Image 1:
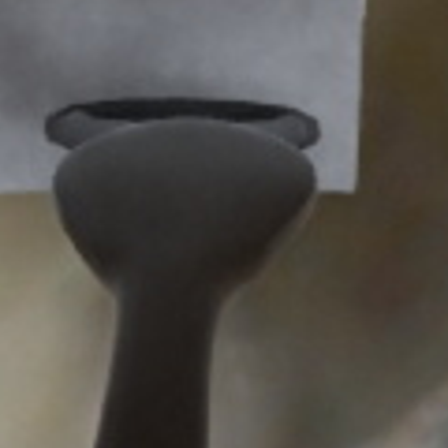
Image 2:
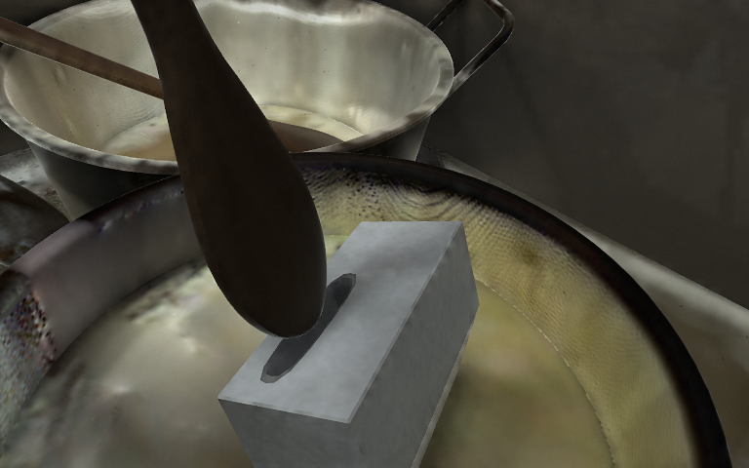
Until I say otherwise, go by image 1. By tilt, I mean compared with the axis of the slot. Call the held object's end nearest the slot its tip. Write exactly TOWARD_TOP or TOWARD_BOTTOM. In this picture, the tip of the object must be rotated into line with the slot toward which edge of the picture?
TOWARD_BOTTOM

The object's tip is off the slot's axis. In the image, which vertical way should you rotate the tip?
Down

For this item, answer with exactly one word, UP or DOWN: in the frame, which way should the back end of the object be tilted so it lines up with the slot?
UP

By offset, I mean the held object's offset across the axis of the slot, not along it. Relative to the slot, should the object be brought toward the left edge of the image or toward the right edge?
It should be brought toward the left edge.

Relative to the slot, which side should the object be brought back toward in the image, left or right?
Left

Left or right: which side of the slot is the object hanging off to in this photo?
right
